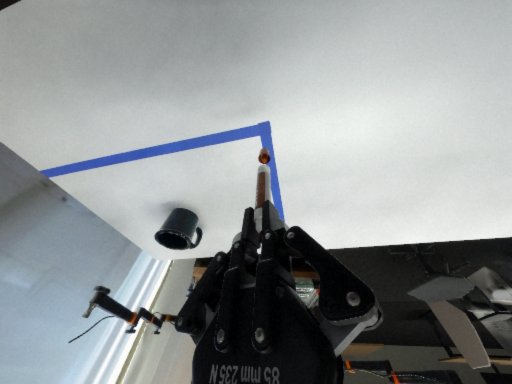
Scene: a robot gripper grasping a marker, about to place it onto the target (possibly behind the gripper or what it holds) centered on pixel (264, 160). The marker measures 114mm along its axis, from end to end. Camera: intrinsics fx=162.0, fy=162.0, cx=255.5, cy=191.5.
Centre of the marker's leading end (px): [263, 169]
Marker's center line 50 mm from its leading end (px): [263, 193]
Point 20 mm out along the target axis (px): [264, 167]
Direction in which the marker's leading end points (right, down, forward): [0.05, -0.65, 0.76]
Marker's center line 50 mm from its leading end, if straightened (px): [263, 193]
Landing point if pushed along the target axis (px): [264, 159]
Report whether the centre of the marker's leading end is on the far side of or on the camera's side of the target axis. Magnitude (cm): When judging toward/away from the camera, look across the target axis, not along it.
Camera's side, 0.19 cm
